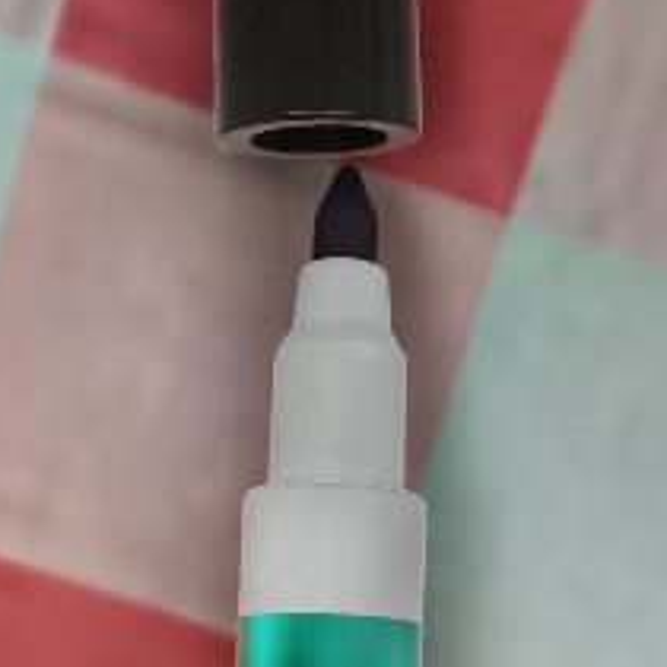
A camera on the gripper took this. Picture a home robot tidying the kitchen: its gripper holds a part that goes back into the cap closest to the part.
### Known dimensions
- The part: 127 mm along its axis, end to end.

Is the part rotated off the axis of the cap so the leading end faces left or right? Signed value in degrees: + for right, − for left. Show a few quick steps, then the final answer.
Leading end at (348, 167)
30 mm back along its center line: (333, 544)
If it were straight, that would be at (356, 548)
The difference has a component of 22.4 px left
At about 12.3 px/mm, that's 22.4 / 12.3 = 1.8 mm
Its tail end leans asin(1.8 / 30) = 3° that way, so its leading end points right
So: 3
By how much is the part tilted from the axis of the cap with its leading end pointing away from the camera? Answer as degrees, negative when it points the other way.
9
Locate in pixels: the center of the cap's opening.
(319, 139)
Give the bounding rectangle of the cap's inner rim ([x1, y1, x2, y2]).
[250, 125, 387, 153]
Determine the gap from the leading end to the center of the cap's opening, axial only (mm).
2.2
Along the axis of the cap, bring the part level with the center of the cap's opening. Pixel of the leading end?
(347, 139)
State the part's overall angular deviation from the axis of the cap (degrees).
10
